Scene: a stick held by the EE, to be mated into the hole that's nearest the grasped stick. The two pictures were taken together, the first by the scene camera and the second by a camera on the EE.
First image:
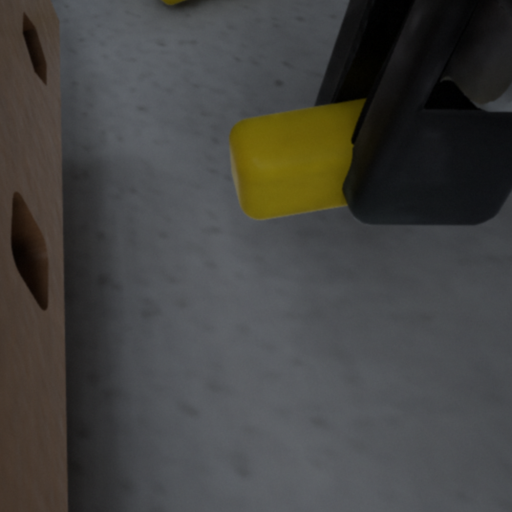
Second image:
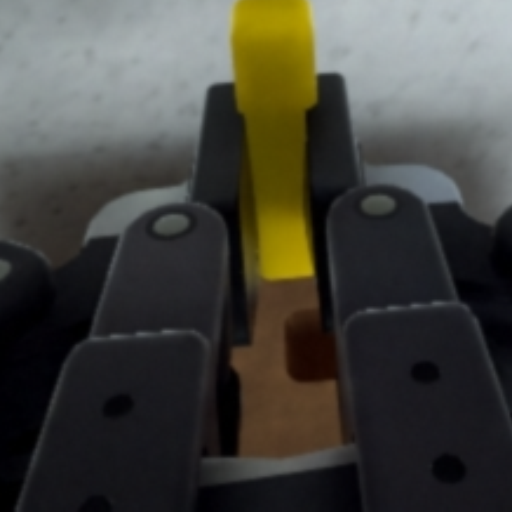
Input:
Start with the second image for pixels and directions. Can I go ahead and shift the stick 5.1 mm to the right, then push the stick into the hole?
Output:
Not yet. Tilt the stick's rear end 7 degrees toward the viewer, pivoting on its leading end. Then make that move, and push it straight in.
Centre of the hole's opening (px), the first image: [30, 250]
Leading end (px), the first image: [234, 172]
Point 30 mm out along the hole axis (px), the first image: [236, 199]
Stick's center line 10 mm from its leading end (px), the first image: [303, 160]
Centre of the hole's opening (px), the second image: [321, 343]
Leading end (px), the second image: [289, 256]
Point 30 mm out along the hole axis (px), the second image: [318, 254]
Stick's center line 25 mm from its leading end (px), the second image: [281, 149]
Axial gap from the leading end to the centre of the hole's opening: 30.6 mm
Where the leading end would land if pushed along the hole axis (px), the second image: [295, 346]
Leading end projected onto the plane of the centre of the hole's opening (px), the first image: [30, 223]
